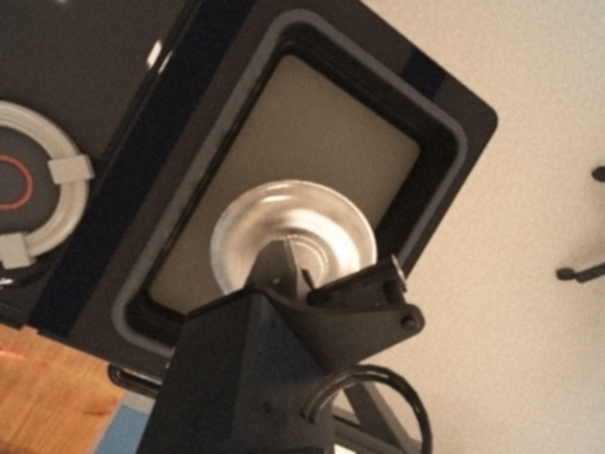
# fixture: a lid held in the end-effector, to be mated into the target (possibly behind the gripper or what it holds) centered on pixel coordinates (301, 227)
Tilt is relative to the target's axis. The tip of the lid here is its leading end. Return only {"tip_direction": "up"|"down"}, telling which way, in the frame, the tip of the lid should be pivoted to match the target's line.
{"tip_direction": "down"}
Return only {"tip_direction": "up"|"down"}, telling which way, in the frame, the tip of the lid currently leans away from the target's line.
{"tip_direction": "up"}
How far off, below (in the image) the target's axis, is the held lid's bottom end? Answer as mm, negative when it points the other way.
+15.6
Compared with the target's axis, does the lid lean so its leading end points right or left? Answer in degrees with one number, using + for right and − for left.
+12
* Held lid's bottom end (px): (293, 259)
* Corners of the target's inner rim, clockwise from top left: (292, 6), (469, 140), (309, 408), (111, 325)
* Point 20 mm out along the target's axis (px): (308, 232)
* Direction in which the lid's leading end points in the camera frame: [0.02, -0.40, 0.91]
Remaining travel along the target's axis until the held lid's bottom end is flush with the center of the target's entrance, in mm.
Hard to tell when looking along the axis: probably 15 to 38 mm. A side view would settle it.
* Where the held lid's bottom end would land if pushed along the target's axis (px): (287, 251)
